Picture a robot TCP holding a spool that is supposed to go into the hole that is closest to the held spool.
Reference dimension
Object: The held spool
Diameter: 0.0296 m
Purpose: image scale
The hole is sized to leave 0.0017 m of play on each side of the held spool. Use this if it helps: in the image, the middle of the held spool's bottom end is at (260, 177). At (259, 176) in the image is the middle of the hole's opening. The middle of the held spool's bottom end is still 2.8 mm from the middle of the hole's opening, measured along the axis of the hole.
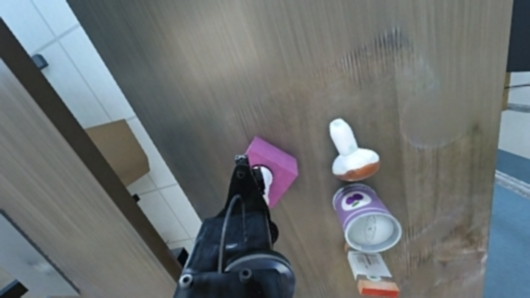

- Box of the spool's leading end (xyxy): [248, 166, 272, 187]
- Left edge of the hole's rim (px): (247, 172)
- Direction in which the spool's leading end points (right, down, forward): [0.11, -0.32, 0.94]
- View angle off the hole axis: 32°
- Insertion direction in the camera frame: [0.11, -0.38, 0.92]
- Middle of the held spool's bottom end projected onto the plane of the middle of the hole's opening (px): (260, 176)
